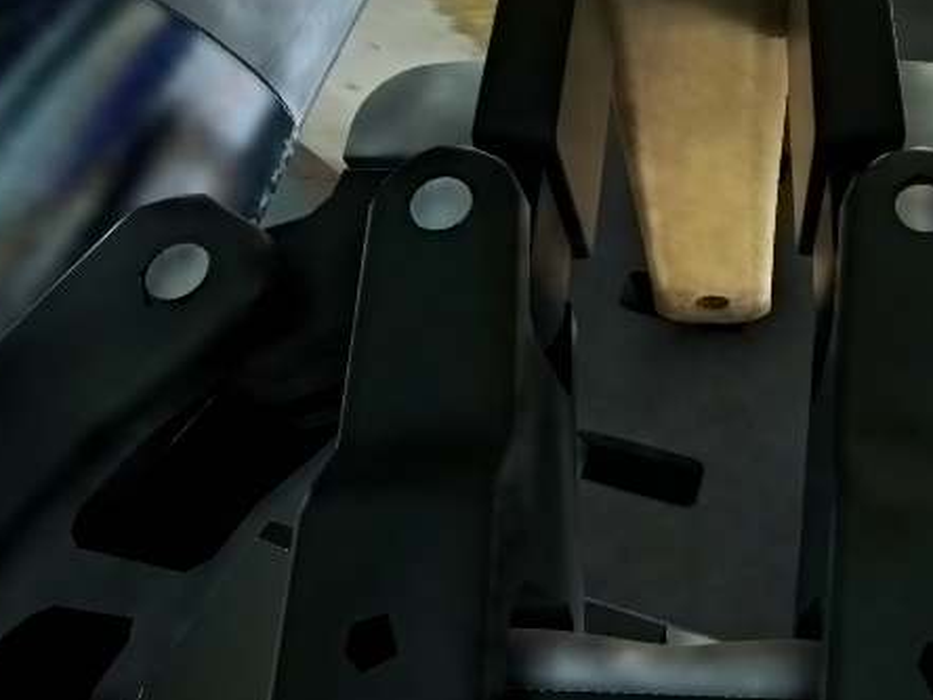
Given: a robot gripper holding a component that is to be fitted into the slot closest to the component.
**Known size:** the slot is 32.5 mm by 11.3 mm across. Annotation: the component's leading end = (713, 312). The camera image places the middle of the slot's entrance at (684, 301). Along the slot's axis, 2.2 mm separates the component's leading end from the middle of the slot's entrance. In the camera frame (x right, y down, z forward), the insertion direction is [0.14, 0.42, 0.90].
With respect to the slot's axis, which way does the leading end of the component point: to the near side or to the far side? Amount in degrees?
Far side, 5°
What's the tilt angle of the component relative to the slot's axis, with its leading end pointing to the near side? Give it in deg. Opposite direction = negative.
-5
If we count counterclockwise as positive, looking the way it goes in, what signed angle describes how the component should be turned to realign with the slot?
-16°
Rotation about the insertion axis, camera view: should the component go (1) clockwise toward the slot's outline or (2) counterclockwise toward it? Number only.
1
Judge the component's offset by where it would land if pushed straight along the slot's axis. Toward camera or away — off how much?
6 mm toward the camera.
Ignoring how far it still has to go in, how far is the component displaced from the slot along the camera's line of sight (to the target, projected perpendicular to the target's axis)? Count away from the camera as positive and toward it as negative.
-6 mm
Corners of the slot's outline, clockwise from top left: (630, 268), (752, 294), (741, 336), (616, 307)
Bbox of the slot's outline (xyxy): [616, 268, 752, 336]
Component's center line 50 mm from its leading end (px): (710, 225)
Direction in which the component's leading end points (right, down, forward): [0.05, 0.37, 0.93]
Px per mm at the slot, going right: 4.0
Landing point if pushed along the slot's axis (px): (714, 315)
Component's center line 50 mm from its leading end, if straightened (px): (688, 212)
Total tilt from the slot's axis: 6°
